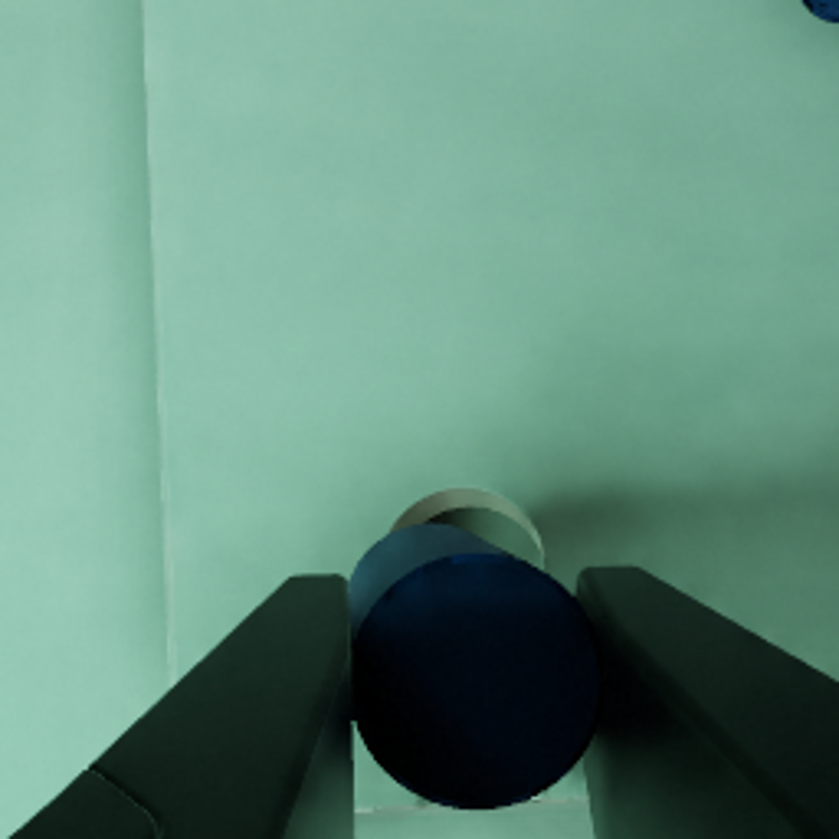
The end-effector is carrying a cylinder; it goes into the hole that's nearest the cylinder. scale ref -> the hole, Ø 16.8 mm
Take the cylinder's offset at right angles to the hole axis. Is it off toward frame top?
No
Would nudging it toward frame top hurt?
No
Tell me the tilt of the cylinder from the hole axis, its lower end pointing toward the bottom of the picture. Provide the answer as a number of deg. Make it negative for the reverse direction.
-9
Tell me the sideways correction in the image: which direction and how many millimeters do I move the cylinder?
Right, 2.0 mm
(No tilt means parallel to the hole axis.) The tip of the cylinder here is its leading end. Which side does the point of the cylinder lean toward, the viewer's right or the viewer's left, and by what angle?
The viewer's left, 8°
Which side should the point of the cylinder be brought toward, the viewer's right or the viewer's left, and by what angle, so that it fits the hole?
The viewer's right, 8°
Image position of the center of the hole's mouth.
(462, 570)
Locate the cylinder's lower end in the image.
(430, 609)
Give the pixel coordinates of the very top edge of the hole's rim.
(461, 488)
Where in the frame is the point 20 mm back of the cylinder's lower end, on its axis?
(445, 632)
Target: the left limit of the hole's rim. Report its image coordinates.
(379, 571)
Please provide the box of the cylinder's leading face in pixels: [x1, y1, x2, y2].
[344, 523, 517, 696]
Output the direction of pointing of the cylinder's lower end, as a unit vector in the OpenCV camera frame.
[0.00, -0.02, 1.00]
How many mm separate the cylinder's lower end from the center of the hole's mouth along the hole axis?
Can't tell exactly from nearly end-on: probably 0 to 17 mm. A look from the side would settle it.
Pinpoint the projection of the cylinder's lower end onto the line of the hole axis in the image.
(451, 555)
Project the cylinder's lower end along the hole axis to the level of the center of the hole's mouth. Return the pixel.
(442, 619)
